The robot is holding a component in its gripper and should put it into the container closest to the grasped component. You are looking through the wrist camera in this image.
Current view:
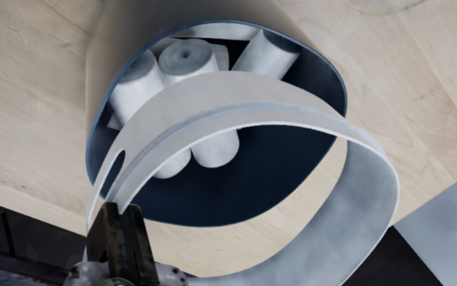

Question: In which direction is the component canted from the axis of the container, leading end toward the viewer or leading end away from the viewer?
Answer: away

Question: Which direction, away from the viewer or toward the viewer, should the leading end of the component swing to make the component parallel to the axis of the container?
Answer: toward

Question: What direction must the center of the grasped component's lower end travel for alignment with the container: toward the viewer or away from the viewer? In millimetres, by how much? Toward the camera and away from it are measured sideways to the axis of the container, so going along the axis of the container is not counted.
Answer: toward, 6.1 mm
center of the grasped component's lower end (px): [224, 193]
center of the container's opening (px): [221, 143]
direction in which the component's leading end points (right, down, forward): [-0.30, -0.59, 0.75]
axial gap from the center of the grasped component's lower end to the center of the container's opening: 28.0 mm
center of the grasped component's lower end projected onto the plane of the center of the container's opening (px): [211, 156]
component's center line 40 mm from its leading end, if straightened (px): [248, 260]
